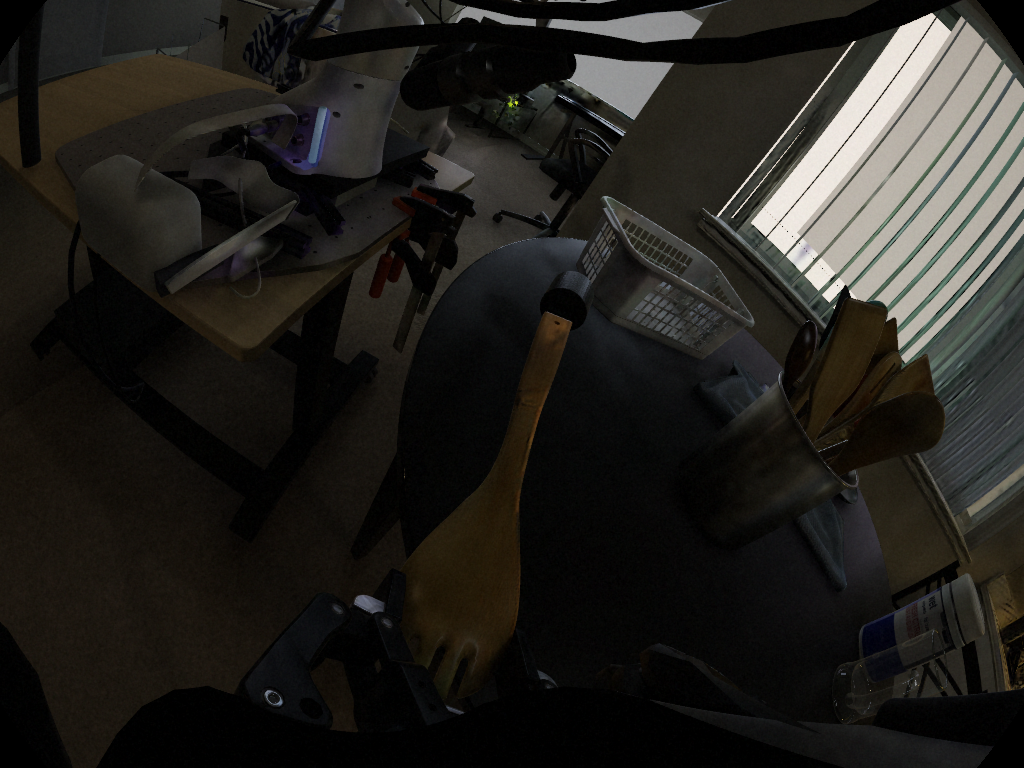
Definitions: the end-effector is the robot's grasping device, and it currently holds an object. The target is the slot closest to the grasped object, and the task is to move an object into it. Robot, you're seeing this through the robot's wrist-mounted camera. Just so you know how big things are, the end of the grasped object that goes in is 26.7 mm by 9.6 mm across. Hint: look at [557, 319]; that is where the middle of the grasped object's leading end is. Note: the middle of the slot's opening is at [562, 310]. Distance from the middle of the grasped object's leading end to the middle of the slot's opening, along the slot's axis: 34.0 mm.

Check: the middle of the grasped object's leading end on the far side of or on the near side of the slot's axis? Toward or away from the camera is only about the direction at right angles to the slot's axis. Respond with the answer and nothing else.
near side
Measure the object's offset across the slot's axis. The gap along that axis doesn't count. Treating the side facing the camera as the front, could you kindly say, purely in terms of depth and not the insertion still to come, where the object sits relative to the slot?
In front of it
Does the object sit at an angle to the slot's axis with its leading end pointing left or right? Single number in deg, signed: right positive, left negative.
-4
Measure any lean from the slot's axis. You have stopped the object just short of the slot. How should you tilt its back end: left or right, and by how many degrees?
Left, 4°
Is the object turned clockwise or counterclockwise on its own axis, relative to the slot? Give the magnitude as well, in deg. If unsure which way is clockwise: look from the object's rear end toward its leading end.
clockwise, 2 deg
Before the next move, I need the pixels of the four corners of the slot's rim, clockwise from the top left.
[551, 300], [578, 311], [574, 320], [547, 309]
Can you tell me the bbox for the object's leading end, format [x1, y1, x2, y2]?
[542, 311, 572, 327]
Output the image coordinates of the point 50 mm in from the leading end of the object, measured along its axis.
[547, 350]
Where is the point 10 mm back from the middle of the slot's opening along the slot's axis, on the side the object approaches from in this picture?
[560, 315]
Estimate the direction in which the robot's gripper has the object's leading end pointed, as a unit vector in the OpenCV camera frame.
[0.25, -0.61, 0.75]
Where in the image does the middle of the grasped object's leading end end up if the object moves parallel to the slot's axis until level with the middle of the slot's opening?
[565, 302]
